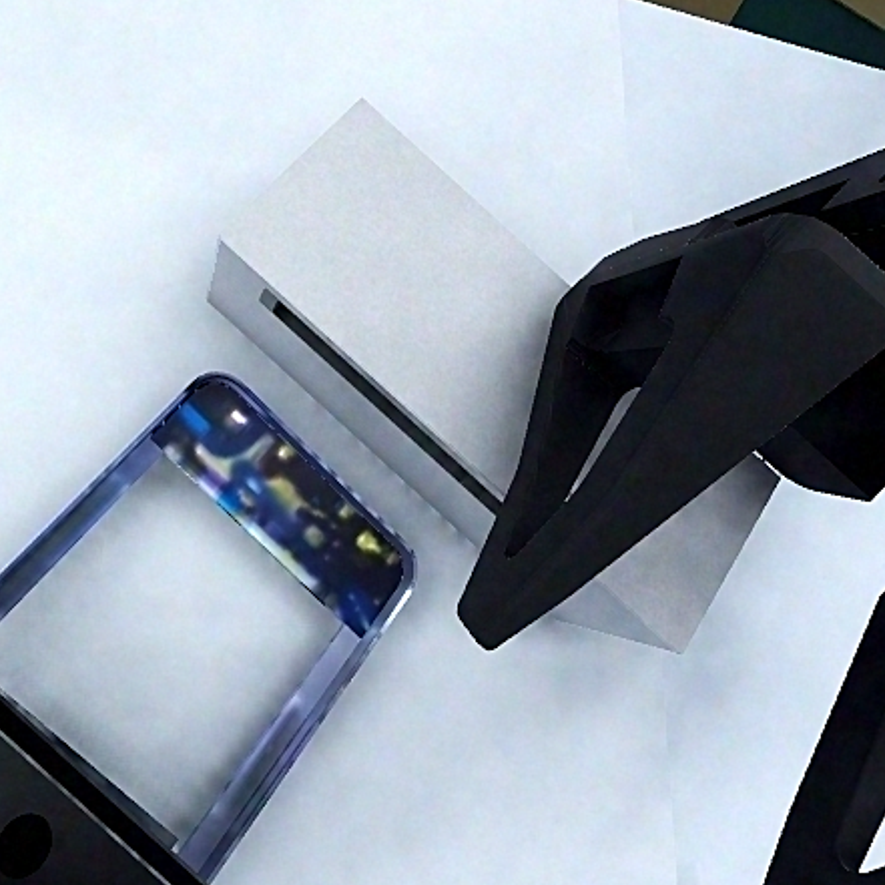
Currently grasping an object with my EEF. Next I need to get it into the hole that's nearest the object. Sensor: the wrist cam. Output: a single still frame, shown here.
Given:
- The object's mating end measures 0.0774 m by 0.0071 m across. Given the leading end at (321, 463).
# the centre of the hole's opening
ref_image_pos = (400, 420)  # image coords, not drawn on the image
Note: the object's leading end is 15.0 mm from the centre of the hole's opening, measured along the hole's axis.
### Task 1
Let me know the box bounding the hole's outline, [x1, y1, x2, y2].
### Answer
[271, 299, 537, 535]

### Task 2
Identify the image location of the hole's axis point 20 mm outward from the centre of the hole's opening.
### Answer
(347, 485)

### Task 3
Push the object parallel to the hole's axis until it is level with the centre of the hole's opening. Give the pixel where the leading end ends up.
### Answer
(356, 421)

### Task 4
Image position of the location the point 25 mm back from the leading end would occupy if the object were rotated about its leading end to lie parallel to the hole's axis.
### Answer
(258, 538)

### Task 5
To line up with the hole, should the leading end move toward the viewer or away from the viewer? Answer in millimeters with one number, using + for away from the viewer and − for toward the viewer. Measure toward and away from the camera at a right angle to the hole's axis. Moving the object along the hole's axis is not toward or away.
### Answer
-21.3

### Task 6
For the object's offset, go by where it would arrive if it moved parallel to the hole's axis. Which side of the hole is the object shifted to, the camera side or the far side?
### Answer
The far side, 21.3 mm.

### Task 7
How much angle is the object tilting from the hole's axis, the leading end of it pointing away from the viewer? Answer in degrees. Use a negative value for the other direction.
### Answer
5

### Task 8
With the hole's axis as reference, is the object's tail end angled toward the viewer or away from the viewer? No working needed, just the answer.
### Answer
toward

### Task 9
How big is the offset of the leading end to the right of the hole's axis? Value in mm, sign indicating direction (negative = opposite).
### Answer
-8.0

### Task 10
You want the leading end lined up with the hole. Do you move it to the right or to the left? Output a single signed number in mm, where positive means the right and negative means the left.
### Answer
8.0

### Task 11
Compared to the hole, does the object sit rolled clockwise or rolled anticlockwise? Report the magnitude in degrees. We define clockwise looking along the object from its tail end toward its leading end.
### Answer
5 degrees clockwise
